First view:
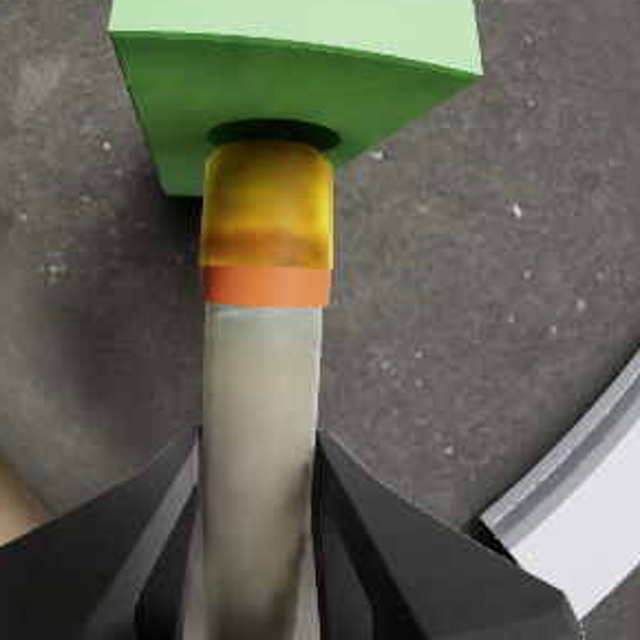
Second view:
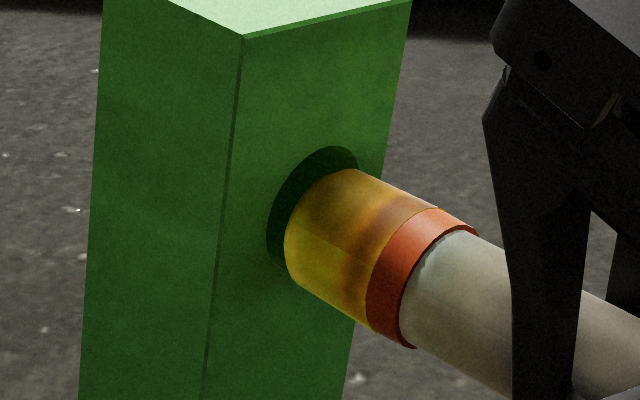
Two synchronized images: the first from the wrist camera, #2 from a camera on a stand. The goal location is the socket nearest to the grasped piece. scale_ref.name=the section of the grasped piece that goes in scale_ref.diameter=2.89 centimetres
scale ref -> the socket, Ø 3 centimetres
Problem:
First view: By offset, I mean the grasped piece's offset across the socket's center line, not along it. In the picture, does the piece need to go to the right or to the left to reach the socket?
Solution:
It needs to go to the right.
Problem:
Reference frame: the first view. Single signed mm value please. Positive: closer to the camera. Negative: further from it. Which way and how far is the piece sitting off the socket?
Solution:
-2
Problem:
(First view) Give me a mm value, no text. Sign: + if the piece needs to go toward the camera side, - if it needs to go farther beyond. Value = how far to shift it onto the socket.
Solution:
2
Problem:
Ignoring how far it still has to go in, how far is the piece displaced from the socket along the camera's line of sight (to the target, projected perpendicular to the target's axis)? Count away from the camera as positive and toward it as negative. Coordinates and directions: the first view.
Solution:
+2 mm
